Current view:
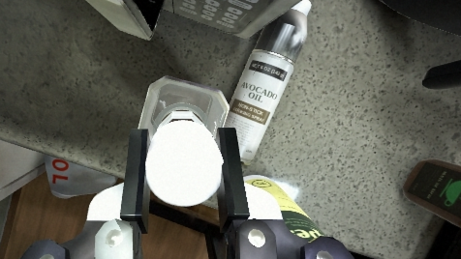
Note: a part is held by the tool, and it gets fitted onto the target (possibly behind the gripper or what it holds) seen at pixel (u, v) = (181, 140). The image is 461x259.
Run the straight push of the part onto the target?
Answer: Not yet. Swing the part's back end 4° toward the top of the picture, pivoting on its leading end. Shift the part 4.0 mm toward the top of the picture. Then slide it straight on.
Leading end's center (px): (182, 153)
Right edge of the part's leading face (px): (217, 153)
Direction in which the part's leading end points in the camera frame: [-0.01, -0.22, 0.98]

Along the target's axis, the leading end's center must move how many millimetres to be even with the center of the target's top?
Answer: Can't tell exactly from nearly end-on: about 6 to 19 mm. A side view would help.
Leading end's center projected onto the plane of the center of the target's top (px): (182, 148)
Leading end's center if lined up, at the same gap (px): (182, 145)
